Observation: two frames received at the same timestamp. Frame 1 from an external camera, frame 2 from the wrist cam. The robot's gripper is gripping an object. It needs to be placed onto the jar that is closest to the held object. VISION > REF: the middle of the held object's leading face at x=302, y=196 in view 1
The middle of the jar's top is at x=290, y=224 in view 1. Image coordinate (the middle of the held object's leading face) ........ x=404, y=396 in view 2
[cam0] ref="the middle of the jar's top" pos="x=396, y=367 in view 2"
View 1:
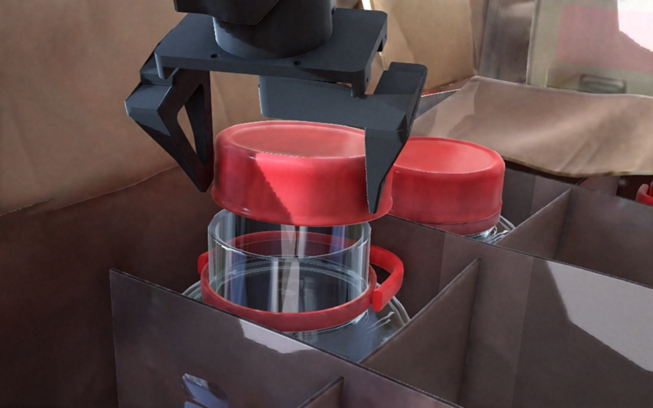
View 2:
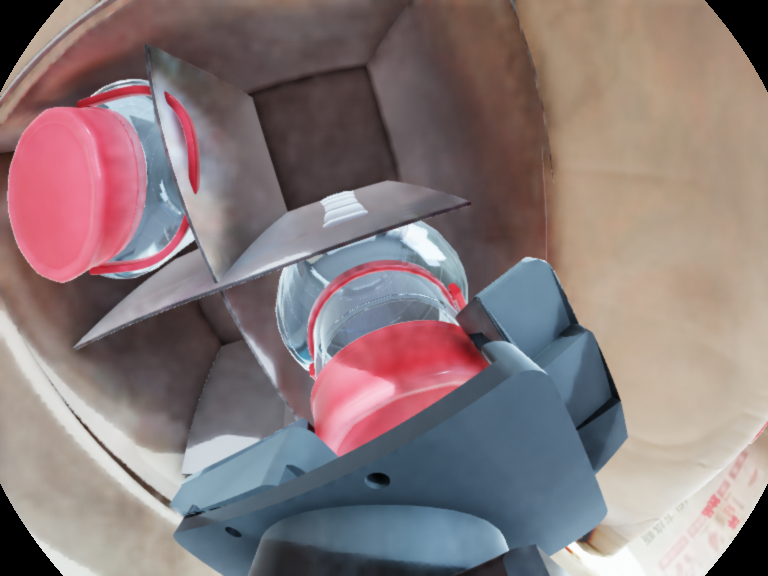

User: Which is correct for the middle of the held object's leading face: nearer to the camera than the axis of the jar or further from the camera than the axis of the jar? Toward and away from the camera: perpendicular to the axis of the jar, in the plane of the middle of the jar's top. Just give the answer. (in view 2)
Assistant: Further
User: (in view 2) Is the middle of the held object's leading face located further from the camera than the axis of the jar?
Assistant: Yes
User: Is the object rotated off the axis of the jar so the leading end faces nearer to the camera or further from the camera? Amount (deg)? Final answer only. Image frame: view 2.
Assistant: 4 degrees nearer
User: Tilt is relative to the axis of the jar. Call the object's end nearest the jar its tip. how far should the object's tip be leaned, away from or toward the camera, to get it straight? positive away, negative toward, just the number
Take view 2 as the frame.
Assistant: +4°
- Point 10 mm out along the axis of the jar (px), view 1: x=290, y=209
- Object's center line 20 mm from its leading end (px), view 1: x=304, y=165
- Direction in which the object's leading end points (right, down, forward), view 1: [-0.07, 0.95, 0.30]
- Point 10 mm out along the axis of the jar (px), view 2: x=400, y=378
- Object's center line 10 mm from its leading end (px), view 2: x=409, y=409
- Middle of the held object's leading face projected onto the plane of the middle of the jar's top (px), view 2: x=398, y=380
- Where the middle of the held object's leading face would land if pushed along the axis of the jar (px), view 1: x=301, y=220
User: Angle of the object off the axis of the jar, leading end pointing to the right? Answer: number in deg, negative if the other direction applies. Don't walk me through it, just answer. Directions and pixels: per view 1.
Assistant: -2
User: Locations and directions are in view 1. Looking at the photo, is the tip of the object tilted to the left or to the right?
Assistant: To the left.
